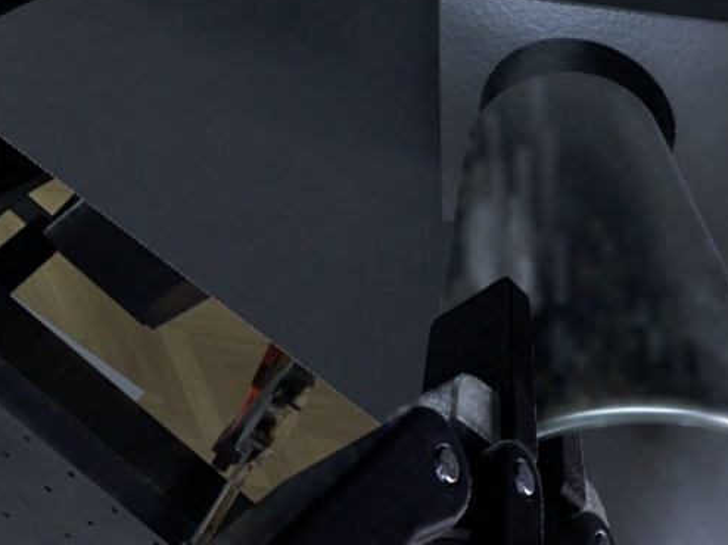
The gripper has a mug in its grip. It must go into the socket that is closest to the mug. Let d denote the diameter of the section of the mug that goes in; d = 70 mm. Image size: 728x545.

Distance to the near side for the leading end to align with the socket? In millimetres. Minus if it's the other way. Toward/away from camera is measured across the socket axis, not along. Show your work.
Leading end at [562, 153], socket at [574, 125]
Gap along the axis ≈ 9.4 mm
Pushed straight in, it lands at [567, 137]
Its miss has a component of 12.9 px to the far side
Scale that way ≈ 2.27 px/mm
Offset = 12.9 / 2.27 = 5.7 mm
Final answer: +5.7

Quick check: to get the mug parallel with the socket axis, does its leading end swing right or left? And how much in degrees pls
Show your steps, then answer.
Leading end at [562, 153]
50 mm back along its center line: [578, 262]
If it were straight, that would be at [528, 257]
The difference has a component of 49.0 px right
At about 3.5 px/mm, that's 49.0 / 3.5 = 14.0 mm
Its rear end leans asin(14.0 / 50) = 16° that way, so its leading end points left
Final answer: Right, 16°

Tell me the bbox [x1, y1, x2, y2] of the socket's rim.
[479, 37, 675, 206]

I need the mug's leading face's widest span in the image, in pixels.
194 px

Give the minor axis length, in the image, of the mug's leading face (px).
156 px
